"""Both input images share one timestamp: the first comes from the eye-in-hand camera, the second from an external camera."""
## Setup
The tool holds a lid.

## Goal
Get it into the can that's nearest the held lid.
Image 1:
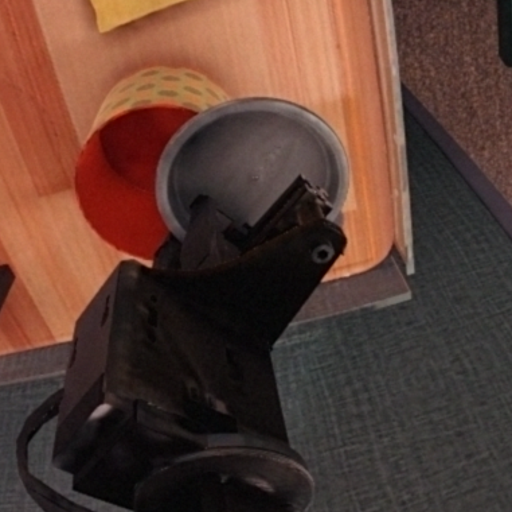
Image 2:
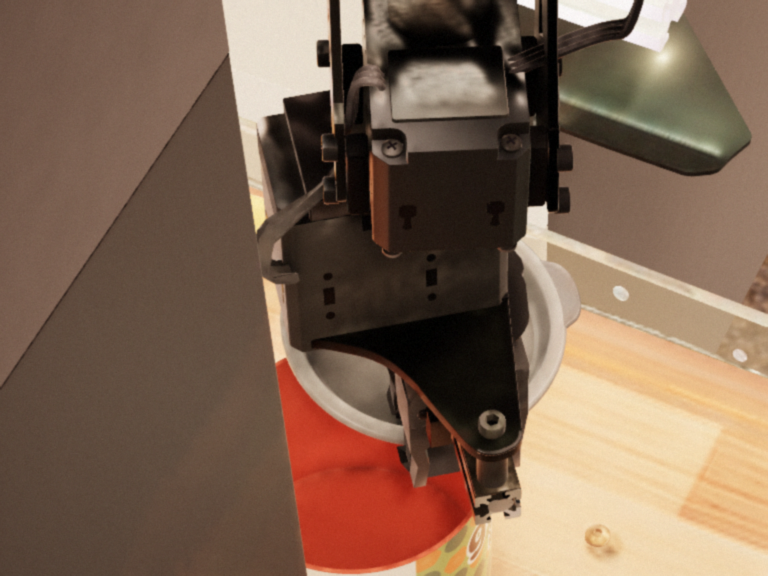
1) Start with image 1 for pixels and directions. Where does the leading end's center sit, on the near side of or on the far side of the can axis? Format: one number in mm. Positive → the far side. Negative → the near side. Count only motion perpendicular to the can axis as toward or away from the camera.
-5.5
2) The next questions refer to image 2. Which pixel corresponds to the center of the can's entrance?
(353, 454)
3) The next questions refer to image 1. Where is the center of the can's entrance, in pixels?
(161, 188)
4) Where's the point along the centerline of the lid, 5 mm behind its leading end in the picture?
(253, 187)
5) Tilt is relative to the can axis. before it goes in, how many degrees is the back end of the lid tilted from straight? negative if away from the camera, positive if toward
-5.1°
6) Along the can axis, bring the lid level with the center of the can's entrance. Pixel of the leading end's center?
(250, 171)
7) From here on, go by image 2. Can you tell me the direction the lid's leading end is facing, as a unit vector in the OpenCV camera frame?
[-0.06, 0.56, 0.83]
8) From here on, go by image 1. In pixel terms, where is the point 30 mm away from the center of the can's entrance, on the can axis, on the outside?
(156, 234)
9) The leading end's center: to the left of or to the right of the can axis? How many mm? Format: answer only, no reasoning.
right, 32.2 mm
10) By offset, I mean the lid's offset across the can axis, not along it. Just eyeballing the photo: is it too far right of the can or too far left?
It's too far right.
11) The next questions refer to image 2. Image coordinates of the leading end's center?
(421, 335)
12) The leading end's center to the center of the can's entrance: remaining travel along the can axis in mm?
6.4 mm
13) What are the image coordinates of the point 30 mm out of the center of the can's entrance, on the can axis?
(349, 378)
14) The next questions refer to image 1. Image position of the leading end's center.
(252, 179)
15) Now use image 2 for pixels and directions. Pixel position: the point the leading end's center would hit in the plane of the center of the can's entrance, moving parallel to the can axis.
(422, 351)
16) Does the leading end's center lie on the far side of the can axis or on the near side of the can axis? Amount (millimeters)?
far side, 28.1 mm
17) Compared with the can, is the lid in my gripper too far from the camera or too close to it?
It's too far from the camera.
